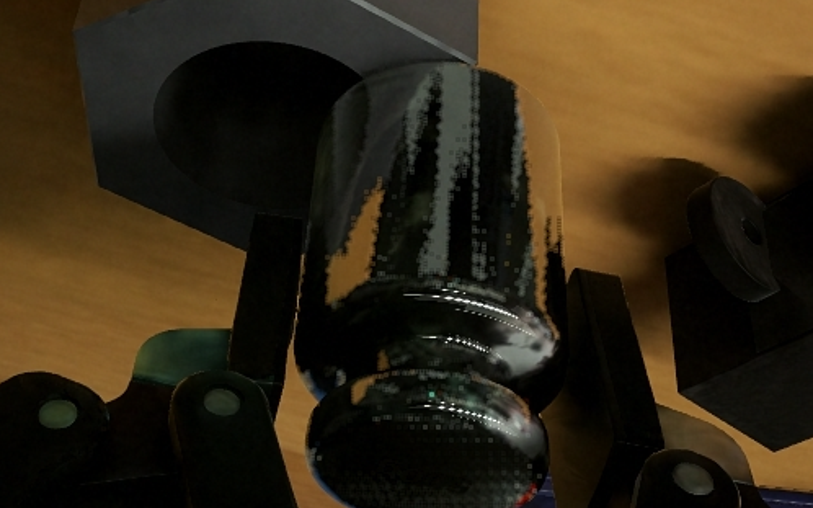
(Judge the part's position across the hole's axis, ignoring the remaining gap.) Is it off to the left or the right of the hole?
right
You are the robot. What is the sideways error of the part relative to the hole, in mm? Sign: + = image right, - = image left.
+26.6 mm
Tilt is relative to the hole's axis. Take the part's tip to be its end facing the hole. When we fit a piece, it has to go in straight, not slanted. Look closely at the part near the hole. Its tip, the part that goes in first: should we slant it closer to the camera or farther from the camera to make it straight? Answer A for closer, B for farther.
A
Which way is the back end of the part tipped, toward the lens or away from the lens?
Toward the lens
